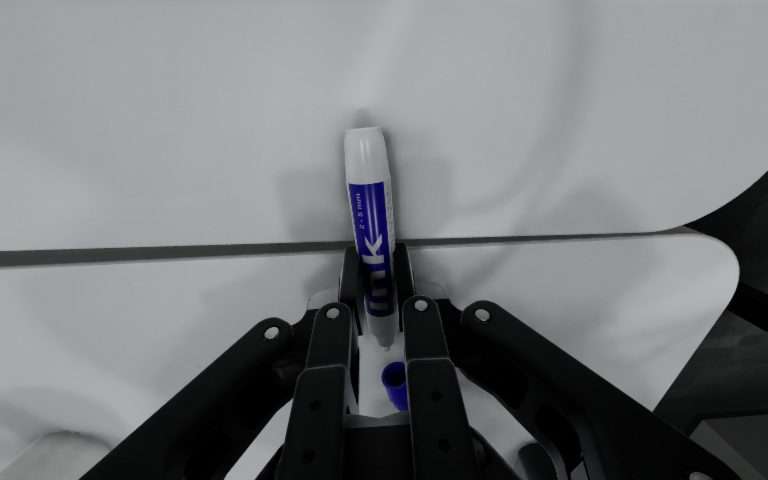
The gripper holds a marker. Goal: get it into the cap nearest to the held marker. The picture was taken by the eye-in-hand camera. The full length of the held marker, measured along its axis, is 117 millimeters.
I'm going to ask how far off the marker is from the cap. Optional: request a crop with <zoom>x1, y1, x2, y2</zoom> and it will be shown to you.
<zoom>320, 290, 450, 420</zoom>
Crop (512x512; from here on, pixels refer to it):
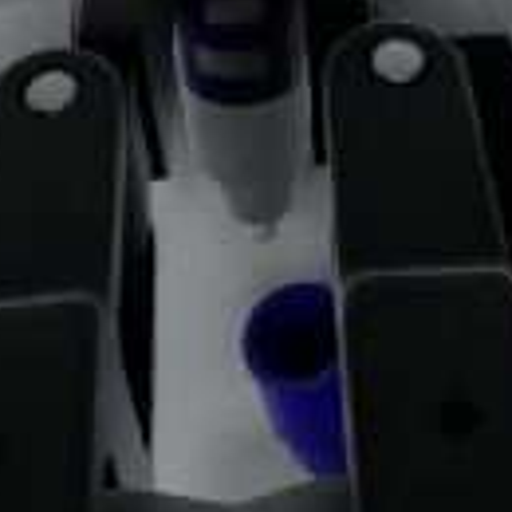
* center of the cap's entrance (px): (298,333)
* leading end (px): (263,231)
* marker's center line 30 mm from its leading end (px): (246,73)
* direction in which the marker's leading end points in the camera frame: [0.08, 0.89, 0.45]
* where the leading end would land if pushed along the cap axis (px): (298,335)
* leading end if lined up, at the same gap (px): (264,229)
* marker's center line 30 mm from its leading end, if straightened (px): (211,76)

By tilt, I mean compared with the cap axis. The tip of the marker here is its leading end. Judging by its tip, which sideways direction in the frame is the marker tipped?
Left

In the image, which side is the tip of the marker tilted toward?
Left

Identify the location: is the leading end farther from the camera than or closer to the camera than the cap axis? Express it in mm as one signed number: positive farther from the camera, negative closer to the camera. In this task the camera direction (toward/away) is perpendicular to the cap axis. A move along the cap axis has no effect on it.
-0.2
